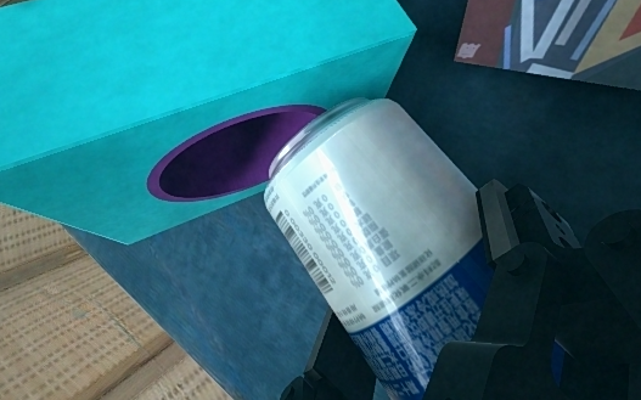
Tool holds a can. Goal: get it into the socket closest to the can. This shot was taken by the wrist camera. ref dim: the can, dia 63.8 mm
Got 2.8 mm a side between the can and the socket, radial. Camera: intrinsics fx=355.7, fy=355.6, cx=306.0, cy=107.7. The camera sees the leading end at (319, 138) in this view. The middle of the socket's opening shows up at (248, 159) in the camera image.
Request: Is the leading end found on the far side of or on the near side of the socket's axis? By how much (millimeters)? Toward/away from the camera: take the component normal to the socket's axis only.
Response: near side, 5.1 mm
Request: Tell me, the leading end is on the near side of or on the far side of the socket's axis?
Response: near side
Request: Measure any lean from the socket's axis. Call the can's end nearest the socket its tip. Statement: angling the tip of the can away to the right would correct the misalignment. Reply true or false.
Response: true
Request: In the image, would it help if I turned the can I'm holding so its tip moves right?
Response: Yes
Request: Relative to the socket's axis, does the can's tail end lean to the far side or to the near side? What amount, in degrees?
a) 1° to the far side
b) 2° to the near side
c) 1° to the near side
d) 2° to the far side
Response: d
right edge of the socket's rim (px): (325, 126)
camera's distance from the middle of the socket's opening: 14.9 cm
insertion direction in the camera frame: [-0.39, -0.82, 0.42]
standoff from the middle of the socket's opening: 5.7 mm
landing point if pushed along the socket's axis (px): (313, 126)
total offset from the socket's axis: 29.9 mm
